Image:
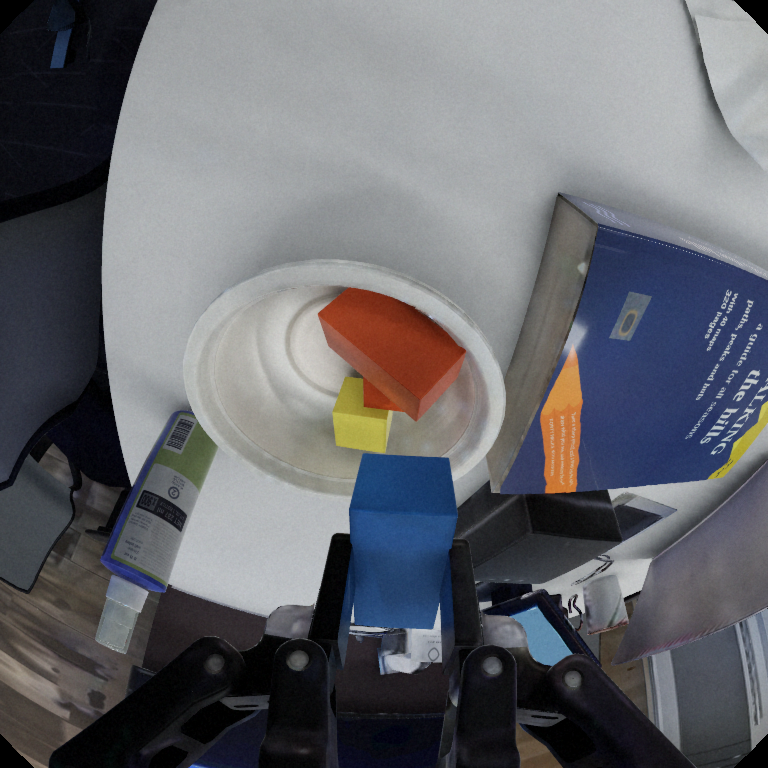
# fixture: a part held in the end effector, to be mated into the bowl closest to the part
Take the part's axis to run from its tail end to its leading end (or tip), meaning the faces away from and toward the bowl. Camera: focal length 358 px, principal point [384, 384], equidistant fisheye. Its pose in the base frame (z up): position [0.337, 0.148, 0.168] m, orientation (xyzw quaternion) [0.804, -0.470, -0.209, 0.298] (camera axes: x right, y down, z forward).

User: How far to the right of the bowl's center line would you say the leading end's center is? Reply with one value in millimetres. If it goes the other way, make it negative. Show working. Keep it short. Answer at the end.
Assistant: Leading end at [401, 521], bowl at [337, 422]
Gap along the axis ≈ 47.9 mm
Pushed straight in, it lands at [404, 426]
Its miss has a component of 66.9 px to the right
Scale that way ≈ 2.17 px/mm
Offset = 66.9 / 2.17 = 30.8 mm
Final answer: 30.8
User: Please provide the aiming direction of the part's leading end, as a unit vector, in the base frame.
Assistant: [-0.33, -0.20, -0.92]
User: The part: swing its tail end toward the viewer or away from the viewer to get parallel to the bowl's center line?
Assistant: Away
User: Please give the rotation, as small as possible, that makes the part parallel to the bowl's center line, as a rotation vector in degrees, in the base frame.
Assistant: [12, -19, 0]
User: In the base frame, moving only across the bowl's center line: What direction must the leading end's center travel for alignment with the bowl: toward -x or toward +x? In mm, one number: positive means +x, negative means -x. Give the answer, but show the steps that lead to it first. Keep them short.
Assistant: Move to the right ≈ -30.8 mm, along [0.38, -0.92, 0.00]
Move away from the viewer ≈ 2.6 mm, along [-0.92, -0.38, 0.00]
x: -30.8 × 0.38 + 2.6 × -0.92 = -14.1 mm
Final answer: -14.1
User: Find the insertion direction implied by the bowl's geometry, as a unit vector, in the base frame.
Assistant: [0.00, 0.00, -1.00]
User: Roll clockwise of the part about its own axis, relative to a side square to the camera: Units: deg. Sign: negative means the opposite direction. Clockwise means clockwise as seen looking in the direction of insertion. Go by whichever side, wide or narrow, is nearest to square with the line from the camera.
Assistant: 1
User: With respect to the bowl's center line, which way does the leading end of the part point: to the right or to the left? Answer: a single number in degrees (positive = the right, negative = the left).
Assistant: 3
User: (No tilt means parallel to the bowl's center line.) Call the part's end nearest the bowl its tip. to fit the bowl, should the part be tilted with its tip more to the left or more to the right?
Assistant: left
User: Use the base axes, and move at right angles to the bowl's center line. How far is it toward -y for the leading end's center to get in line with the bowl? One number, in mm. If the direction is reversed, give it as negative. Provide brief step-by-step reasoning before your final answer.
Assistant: Move to the right ≈ -30.8 mm, along [0.38, -0.92, 0.00]
Move away from the viewer ≈ 2.6 mm, along [-0.92, -0.38, 0.00]
y: -30.8 × -0.92 + 2.6 × -0.38 = 27.3 mm
Final answer: -27.3
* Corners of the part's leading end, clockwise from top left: [362, 452], [449, 456], [431, 572], [363, 568]
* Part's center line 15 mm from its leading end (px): [399, 549]
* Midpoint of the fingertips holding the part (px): [400, 554]
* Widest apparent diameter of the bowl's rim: 294 px
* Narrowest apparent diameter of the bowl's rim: 206 px
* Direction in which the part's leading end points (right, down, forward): [0.07, -0.34, 0.94]
